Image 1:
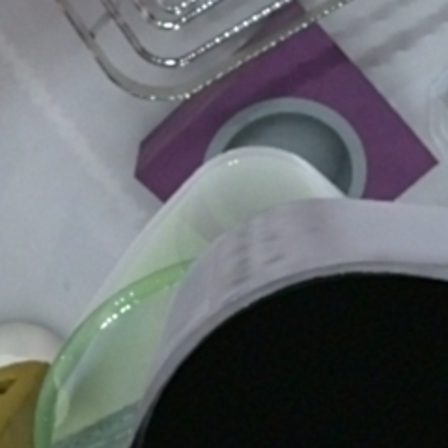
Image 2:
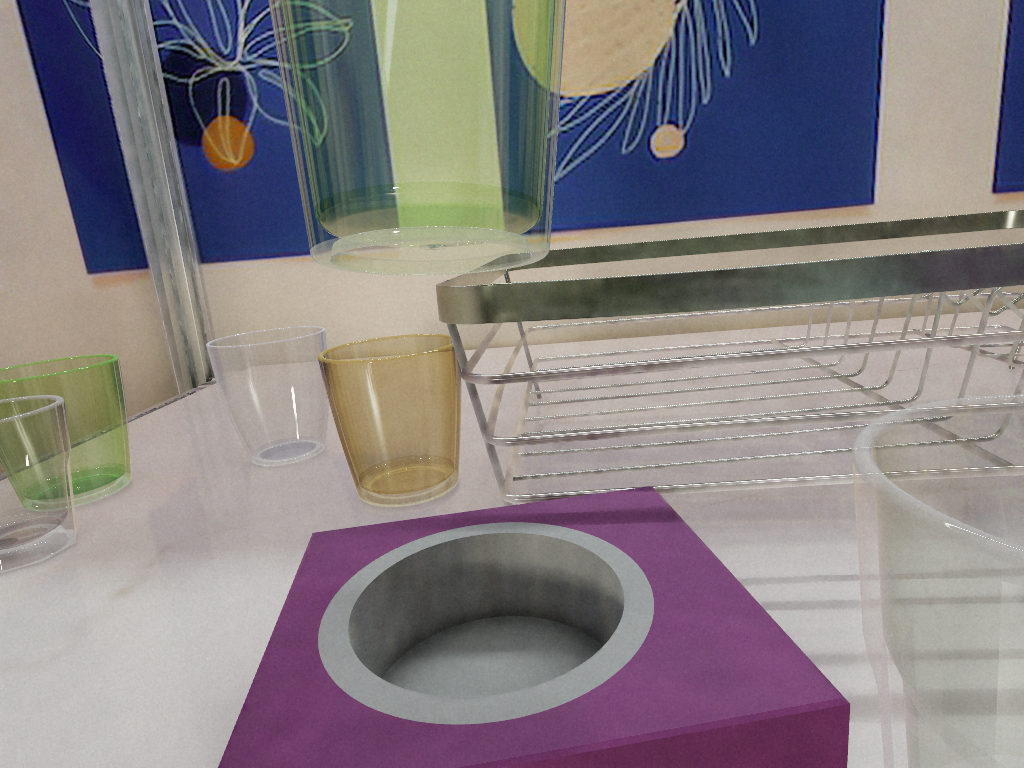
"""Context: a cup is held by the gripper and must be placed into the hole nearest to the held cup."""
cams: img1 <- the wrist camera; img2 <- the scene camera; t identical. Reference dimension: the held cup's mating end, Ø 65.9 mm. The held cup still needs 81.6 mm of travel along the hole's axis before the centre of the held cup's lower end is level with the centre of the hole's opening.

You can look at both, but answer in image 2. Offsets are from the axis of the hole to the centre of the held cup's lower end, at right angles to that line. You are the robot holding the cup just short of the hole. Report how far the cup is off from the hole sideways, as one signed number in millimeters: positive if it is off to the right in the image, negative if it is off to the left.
-3.7 mm
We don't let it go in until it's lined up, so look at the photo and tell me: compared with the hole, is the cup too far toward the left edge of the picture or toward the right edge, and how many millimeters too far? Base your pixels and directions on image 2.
Toward the left edge, 3.7 mm
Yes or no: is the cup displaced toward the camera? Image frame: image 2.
No
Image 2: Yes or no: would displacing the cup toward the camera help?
Yes
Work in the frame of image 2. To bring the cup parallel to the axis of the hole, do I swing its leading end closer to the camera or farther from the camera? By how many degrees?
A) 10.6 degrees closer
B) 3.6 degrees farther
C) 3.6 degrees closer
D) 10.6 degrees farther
D
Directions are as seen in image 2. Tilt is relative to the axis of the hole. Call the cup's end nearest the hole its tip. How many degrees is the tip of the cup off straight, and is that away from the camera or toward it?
10.6°, toward the camera
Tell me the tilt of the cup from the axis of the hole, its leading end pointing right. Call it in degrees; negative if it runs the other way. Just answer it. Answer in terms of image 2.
-3.7
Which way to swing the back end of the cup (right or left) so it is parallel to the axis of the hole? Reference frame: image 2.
Left
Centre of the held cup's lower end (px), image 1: (256, 227)
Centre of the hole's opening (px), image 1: (285, 177)
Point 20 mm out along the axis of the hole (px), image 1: (290, 195)
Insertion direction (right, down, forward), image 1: [-0.07, -0.43, 0.90]
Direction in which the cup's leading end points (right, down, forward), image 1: [0.00, -0.26, 0.96]
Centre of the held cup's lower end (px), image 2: (433, 260)
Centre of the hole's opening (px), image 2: (486, 597)
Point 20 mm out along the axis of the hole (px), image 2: (478, 523)
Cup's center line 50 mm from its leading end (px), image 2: (423, 62)
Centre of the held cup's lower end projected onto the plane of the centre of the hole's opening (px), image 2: (466, 546)
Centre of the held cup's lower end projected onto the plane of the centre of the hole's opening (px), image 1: (241, 144)
